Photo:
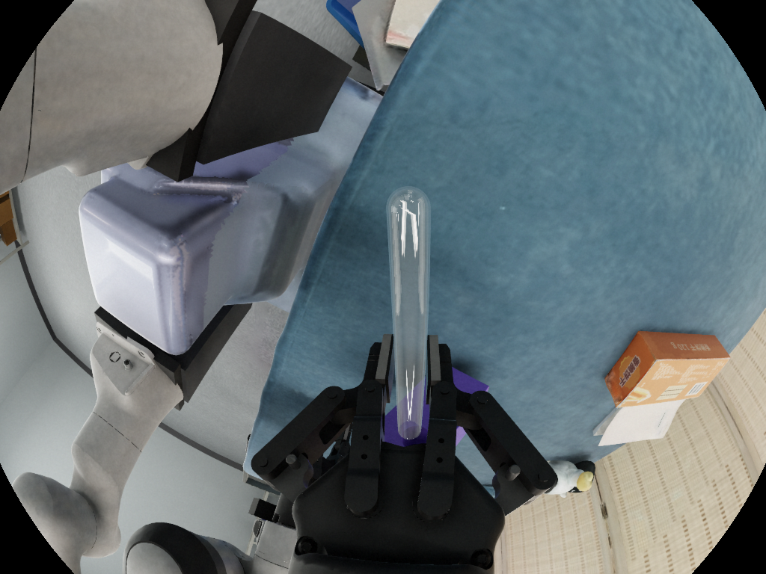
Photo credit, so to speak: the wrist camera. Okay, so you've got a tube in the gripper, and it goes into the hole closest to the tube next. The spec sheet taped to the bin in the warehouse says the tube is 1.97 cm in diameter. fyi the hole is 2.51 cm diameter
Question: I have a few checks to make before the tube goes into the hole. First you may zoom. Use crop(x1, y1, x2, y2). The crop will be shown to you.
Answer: crop(360, 350, 470, 460)
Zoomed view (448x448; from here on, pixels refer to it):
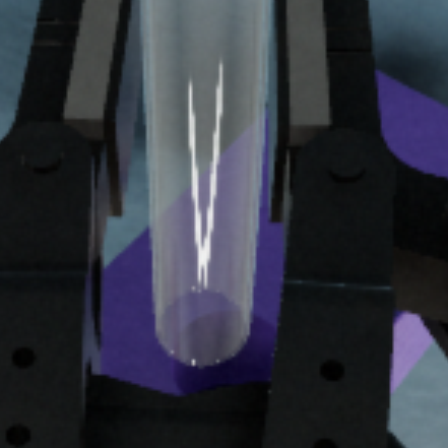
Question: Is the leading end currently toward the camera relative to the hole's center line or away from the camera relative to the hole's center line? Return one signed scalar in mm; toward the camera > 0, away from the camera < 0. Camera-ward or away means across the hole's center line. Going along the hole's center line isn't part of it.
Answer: -4.9
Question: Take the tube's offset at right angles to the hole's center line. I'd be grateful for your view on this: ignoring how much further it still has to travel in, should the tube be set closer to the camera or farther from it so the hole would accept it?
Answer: closer
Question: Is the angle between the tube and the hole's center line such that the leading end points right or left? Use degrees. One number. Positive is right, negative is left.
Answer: -1
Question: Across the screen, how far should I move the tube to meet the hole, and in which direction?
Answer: 5.7 mm to the right
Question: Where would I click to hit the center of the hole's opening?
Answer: (229,359)
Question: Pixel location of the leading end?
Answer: (202,326)
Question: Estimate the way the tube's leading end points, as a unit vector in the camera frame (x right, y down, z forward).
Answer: [0.06, 0.84, 0.54]
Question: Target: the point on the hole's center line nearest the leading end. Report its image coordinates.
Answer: (229,346)
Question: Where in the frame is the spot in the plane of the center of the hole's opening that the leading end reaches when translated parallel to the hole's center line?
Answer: (202,340)
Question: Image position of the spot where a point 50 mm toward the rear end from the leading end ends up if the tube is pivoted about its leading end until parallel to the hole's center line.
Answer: (202,195)
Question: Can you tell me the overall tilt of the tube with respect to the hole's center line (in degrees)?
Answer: 1 deg
